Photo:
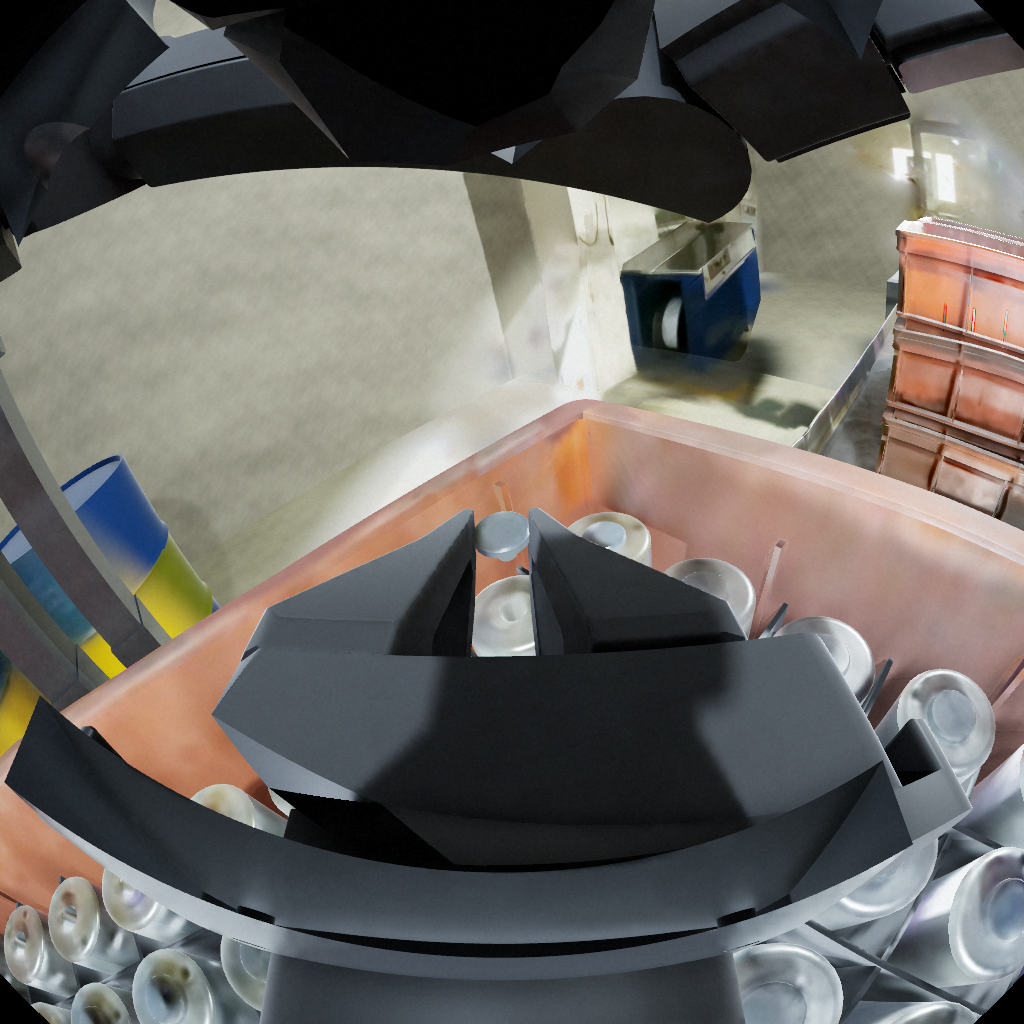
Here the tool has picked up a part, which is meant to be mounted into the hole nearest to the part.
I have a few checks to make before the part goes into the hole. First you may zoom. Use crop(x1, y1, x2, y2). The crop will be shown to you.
crop(450, 500, 610, 660)
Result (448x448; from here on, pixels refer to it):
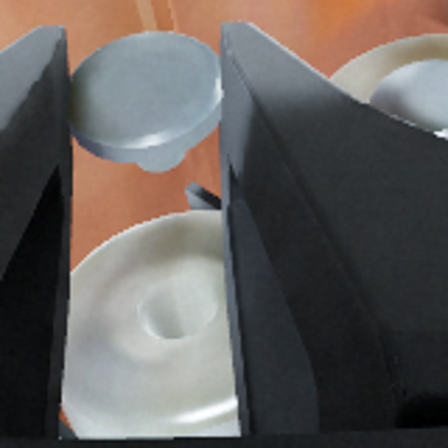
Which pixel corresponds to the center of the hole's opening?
(177, 308)
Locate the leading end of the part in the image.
(160, 152)
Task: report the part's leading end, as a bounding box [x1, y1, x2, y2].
[134, 133, 186, 172]
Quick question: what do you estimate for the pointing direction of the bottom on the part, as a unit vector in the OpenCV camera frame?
[0.17, 0.74, 0.65]
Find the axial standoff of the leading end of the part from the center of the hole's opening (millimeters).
25.6 mm
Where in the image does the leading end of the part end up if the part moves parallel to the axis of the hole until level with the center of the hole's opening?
(210, 322)
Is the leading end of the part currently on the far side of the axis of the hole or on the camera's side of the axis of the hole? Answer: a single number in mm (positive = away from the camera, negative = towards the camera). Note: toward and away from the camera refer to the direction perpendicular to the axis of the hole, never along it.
-3.7
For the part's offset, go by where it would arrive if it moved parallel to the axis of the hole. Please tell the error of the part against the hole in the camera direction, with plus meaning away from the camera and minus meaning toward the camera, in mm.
-3.7 mm
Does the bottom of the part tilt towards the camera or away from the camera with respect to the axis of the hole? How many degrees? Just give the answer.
Away, 6.1 degrees
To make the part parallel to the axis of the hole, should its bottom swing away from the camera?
No
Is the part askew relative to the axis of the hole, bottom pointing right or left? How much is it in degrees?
Left, 1.2 degrees
